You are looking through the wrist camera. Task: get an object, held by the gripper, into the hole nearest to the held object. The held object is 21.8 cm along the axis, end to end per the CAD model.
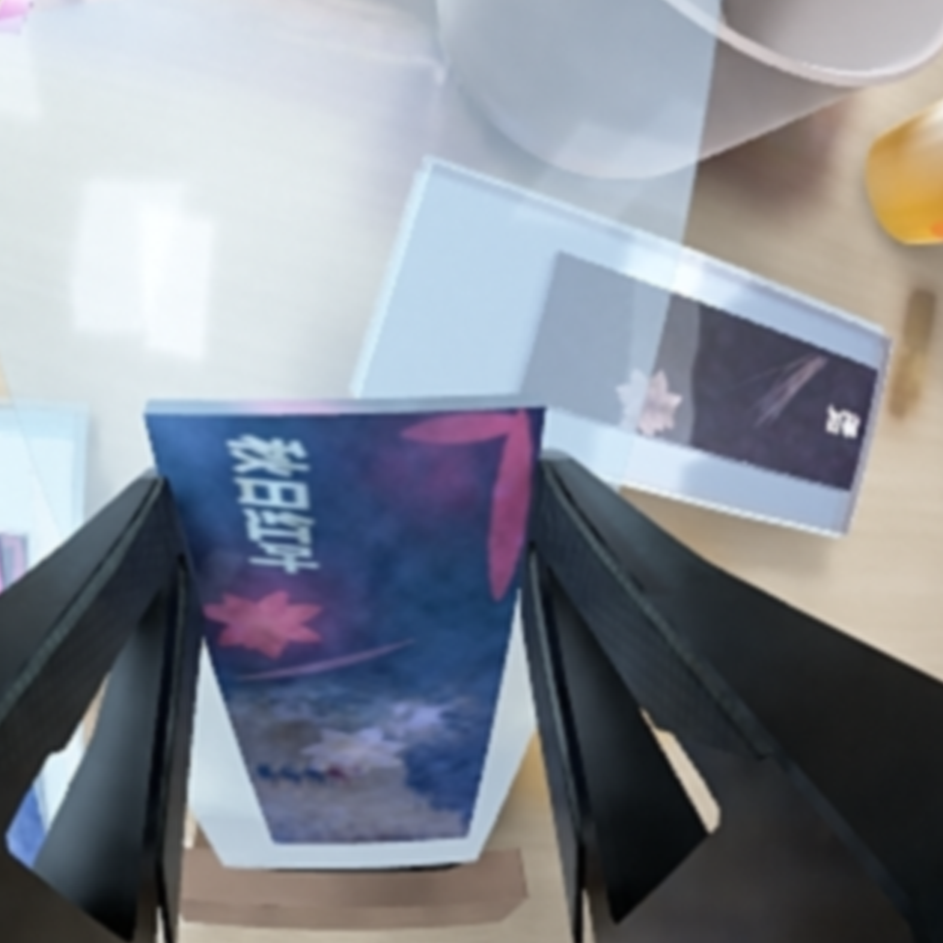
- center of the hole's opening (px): (344, 867)
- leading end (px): (350, 867)
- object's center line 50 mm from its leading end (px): (347, 805)
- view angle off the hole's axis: 18°
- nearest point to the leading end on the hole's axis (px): (349, 850)
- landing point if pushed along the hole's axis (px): (344, 884)
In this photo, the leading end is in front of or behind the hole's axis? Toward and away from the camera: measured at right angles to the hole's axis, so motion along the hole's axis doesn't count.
in front
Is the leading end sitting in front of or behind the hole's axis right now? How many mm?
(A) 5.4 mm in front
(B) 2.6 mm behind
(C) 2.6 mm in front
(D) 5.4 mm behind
A
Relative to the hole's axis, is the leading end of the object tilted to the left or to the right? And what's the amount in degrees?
right, 6°
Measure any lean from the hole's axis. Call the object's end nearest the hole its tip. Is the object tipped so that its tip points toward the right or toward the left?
Its tip points toward the right.
